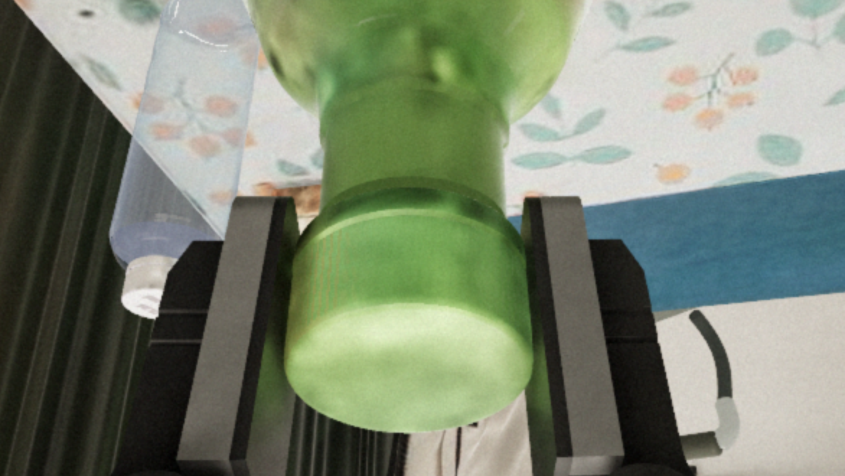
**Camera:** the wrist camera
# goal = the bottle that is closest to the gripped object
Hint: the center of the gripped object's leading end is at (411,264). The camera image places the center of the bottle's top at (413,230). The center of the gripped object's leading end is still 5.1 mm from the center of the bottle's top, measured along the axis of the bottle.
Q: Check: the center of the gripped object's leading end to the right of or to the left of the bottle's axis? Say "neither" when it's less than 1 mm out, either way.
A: neither

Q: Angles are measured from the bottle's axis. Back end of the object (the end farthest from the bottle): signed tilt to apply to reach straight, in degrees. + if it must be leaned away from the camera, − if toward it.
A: 9°

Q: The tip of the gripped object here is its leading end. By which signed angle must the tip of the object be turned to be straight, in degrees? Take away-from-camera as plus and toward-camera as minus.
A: -9°

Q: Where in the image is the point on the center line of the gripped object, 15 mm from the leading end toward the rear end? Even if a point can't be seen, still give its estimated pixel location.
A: (409,363)

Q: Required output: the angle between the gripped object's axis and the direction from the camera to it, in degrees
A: 52°

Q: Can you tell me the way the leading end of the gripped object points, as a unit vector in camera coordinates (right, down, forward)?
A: [-0.03, -0.74, 0.67]

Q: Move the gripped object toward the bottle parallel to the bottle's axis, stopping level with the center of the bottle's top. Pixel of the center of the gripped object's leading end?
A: (412,231)
